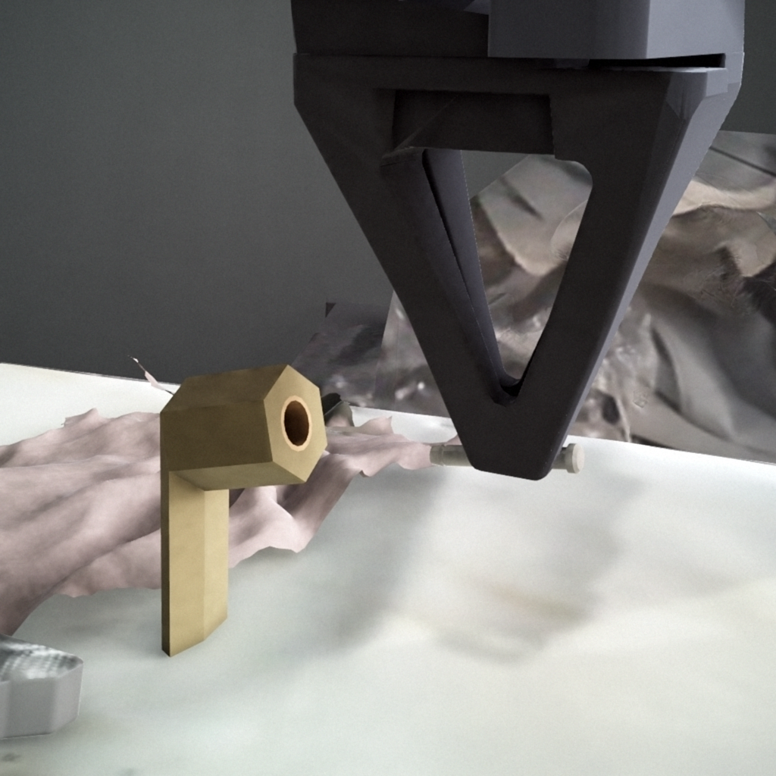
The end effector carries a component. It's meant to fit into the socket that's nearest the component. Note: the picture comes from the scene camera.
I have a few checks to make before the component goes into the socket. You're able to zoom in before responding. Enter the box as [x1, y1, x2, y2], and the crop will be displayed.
[230, 340, 510, 620]
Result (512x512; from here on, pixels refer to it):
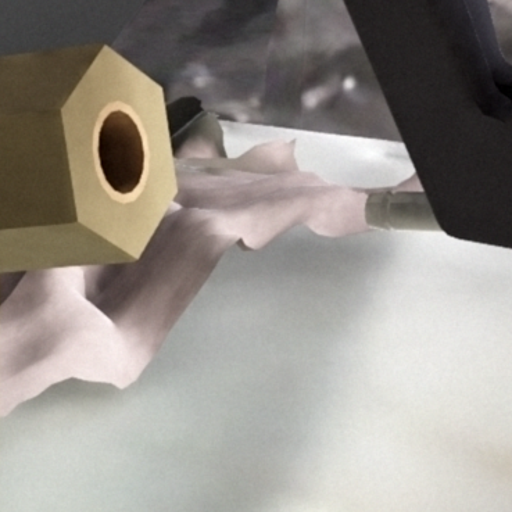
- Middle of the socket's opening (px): (121, 152)
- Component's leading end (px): (371, 210)
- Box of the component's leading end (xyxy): [363, 191, 380, 229]
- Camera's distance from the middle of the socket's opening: 23.3 cm
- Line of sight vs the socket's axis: 57.1°
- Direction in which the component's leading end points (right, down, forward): [-0.88, 0.01, 0.47]
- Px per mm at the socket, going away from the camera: 5.1
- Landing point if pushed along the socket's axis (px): (174, 228)
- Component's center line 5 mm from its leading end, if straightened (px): (414, 206)
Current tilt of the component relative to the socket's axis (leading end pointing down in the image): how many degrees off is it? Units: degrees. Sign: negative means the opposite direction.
-5.8
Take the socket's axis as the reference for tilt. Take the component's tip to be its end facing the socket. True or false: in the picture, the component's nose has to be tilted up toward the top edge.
False
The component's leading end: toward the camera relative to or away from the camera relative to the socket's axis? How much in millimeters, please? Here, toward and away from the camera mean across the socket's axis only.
Away, 9 mm
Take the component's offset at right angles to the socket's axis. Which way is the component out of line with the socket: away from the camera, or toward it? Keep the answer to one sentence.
It is out of line away from the camera.
